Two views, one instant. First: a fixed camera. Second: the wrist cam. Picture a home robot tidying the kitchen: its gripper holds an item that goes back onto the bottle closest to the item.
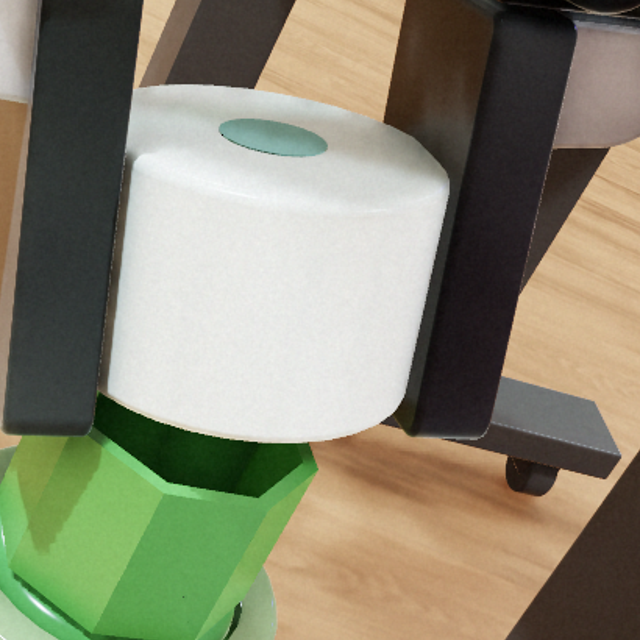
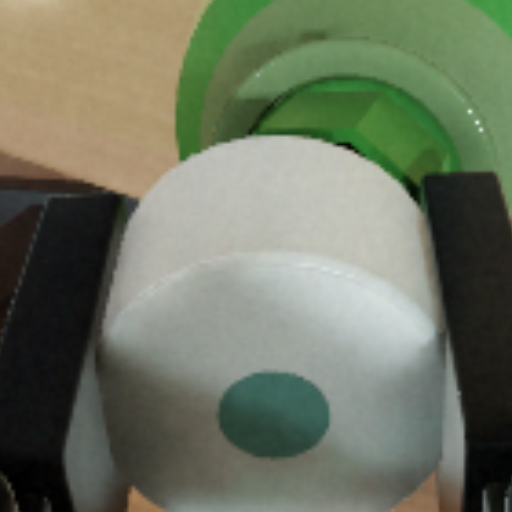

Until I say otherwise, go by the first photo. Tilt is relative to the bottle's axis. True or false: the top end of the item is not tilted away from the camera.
False
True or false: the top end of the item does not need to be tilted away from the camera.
True
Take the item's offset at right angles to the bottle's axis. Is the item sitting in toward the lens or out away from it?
out
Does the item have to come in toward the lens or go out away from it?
in
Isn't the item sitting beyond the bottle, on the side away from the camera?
Yes
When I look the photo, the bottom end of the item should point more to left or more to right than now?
left
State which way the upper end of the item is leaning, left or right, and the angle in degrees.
Left, 16 degrees
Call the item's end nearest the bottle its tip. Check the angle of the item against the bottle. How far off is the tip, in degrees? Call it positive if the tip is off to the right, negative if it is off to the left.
+16°
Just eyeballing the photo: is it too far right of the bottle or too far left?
It's too far right.
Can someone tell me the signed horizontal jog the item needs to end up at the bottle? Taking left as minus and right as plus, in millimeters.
-1.6 mm
